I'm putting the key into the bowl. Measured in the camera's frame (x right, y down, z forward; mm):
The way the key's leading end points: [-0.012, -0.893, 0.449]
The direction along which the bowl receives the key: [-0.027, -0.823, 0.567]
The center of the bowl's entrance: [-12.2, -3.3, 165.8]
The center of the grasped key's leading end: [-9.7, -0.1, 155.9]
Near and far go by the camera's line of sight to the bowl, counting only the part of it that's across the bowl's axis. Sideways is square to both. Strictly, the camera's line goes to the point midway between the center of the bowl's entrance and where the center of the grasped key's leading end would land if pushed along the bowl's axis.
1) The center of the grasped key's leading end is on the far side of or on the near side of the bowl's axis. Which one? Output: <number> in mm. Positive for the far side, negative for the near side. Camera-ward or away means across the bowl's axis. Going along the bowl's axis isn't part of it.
-6.5
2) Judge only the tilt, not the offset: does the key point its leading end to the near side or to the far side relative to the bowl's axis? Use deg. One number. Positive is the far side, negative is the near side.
-8
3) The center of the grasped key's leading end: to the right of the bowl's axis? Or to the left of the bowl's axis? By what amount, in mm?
right, 1.9 mm
